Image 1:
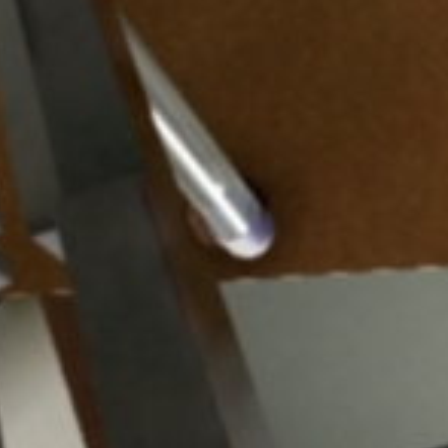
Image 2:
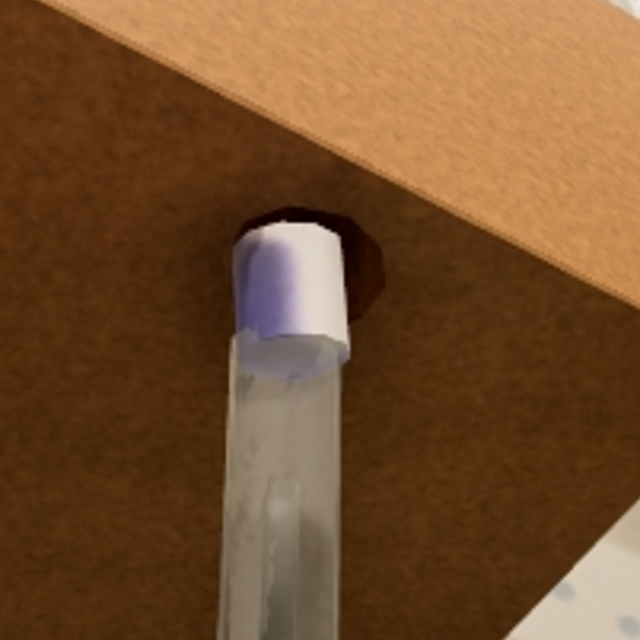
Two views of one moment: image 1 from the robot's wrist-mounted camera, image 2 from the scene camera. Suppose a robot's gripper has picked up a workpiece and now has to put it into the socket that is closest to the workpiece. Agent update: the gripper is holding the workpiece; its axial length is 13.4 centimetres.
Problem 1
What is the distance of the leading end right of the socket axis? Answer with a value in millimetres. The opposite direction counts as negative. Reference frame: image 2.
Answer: -1.3

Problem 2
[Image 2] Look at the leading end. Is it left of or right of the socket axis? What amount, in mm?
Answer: Left, 1.3 mm

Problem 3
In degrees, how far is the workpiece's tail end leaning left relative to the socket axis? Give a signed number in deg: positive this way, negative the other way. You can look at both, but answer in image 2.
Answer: -0.9

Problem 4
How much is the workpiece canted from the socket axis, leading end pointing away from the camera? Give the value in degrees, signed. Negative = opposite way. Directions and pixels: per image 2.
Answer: -24.4

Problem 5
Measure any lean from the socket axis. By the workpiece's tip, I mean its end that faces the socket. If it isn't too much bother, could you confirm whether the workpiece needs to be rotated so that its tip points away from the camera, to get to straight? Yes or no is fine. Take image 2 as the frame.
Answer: Yes

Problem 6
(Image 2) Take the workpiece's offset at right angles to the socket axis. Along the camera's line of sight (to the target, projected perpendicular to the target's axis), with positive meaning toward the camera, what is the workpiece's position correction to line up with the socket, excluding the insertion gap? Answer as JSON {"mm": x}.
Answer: {"mm": -4.2}

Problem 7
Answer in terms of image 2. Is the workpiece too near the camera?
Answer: Yes
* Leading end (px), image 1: (249, 232)
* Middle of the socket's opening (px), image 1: (228, 211)
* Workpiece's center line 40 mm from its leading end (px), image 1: (174, 137)
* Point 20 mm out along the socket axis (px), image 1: (224, 218)
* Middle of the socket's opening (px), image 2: (304, 271)
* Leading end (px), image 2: (288, 245)
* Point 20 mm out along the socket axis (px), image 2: (299, 450)
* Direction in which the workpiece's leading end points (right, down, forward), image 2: [-0.04, -0.88, 0.47]
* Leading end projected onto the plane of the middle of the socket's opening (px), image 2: (289, 224)
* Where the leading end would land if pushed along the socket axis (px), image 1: (249, 231)

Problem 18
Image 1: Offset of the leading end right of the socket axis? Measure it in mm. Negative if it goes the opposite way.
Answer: 3.3

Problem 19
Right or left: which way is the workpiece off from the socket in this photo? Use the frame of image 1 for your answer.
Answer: It's off to the right.
